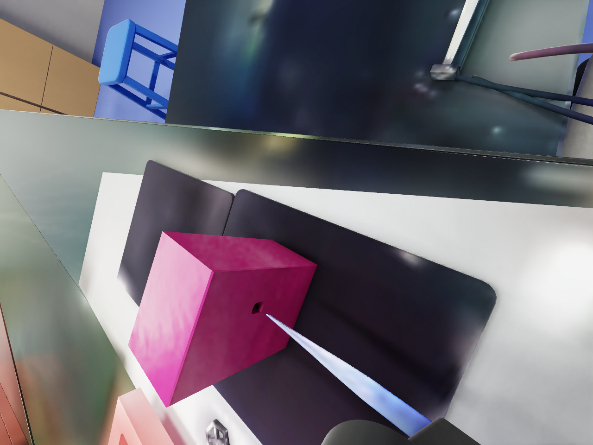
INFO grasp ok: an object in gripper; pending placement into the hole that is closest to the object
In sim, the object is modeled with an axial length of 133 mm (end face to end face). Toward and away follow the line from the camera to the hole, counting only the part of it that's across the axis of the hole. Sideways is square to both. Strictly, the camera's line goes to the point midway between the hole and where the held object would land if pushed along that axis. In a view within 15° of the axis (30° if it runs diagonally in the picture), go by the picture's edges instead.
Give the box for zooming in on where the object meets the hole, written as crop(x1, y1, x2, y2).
crop(220, 260, 320, 360)
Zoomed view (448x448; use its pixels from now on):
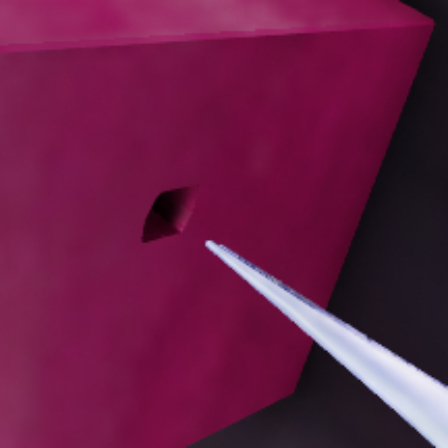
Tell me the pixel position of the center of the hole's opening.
[170, 213]
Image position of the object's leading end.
[214, 244]
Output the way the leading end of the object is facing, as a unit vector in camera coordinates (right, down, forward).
[-0.81, -0.42, 0.42]
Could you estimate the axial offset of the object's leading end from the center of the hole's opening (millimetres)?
9.7 mm
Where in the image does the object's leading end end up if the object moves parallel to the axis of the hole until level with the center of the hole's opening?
[150, 194]
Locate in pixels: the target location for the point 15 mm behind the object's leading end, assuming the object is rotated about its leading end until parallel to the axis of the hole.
[325, 333]
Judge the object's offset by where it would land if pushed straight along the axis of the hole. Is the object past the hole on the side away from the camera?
No
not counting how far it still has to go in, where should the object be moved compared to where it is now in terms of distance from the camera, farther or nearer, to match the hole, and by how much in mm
farther, 5.5 mm
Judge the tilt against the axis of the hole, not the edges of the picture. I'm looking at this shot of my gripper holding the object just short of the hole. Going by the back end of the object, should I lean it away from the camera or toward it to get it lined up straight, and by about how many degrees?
Toward the camera, 9.5°
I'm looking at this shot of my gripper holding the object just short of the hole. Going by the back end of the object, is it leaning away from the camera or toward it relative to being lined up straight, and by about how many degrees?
Away from the camera, 9.5°
